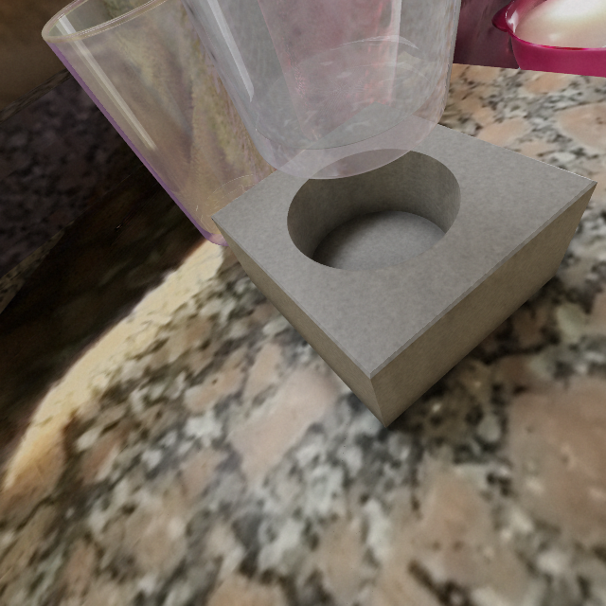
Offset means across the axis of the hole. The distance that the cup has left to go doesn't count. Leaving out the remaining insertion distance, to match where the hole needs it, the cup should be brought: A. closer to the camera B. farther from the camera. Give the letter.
A
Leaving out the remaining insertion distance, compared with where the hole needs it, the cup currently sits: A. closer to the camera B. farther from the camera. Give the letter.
B
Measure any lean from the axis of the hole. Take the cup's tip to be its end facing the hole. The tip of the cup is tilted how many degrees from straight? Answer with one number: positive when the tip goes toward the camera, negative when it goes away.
-3°
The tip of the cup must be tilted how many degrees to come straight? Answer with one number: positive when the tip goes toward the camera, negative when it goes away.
+3°
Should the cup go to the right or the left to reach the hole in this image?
The right
